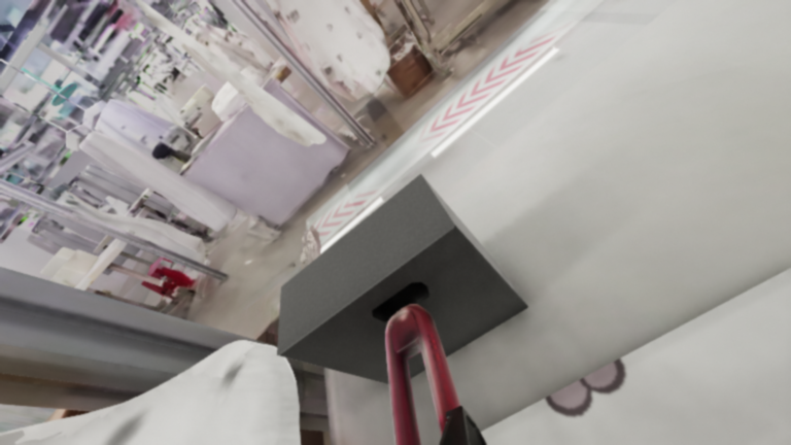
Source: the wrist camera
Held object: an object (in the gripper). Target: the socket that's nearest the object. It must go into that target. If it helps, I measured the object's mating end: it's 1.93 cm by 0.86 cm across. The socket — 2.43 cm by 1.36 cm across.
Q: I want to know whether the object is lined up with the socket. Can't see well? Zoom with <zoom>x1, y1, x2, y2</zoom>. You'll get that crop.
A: <zoom>270, 205, 510, 445</zoom>
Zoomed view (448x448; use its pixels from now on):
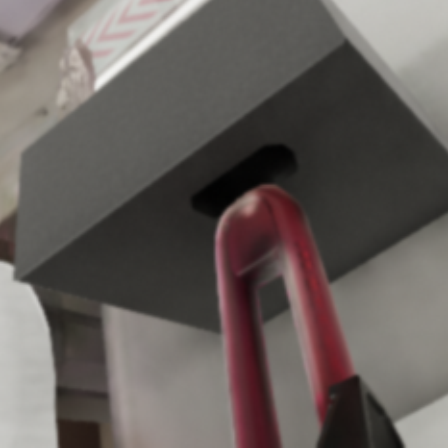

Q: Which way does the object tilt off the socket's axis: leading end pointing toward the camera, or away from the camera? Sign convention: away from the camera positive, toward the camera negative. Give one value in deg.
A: +6

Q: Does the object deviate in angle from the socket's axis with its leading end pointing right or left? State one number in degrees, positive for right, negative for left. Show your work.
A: Leading end at [253, 197]
30 mm back along its center line: [283, 355]
If it were straight, that would be at [306, 356]
The difference has a component of 21.5 px left
At about 6.36 px/mm, that's 21.5 / 6.36 = 3.4 mm
Its tail end leans asin(3.4 / 30) = 7° that way, so its leading end points right
Final answer: +7

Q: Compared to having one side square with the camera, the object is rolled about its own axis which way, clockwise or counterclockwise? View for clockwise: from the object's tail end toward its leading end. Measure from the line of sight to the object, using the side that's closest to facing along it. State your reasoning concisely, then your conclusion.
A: Across its leading end, its midline runs from [232, 210] to [275, 183]
Square to the camera, that would run from [226, 202] to [280, 192]
So it's rolled about 32° counterclockwise
Final answer: counterclockwise
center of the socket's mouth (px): [246, 183]
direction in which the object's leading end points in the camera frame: [-0.13, -0.57, 0.81]
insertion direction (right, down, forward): [-0.25, -0.61, 0.75]
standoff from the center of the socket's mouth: 3.8 mm
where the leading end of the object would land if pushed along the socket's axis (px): [248, 181]
